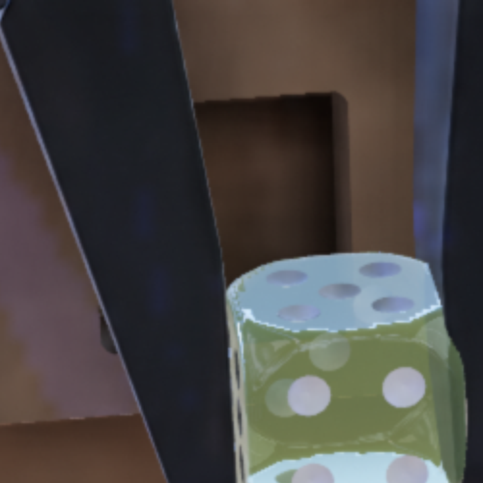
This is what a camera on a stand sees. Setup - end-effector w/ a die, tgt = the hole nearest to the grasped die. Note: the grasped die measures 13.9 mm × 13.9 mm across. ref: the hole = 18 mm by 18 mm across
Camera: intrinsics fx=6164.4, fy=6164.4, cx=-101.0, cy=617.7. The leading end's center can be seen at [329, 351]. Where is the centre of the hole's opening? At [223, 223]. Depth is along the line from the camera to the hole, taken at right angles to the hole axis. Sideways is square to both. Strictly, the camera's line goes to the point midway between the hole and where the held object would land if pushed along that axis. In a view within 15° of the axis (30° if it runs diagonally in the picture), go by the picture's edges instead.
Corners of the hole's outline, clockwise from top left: [90, 110], [347, 90], [355, 335], [101, 355]
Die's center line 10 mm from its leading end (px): [350, 411]
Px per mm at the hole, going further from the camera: 13.5
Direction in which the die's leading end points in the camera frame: [-0.06, -0.42, 0.91]

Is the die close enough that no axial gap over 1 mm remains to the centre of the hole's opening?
No
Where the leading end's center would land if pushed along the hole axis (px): [257, 188]

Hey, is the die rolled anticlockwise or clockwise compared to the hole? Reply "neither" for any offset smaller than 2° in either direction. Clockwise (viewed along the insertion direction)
neither

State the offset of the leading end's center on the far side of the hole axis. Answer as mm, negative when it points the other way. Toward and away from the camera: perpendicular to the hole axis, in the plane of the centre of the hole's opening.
-1.4

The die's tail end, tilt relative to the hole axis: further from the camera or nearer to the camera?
Further

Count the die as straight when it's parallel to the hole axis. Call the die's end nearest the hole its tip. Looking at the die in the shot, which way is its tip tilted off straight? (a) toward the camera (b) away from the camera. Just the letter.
a
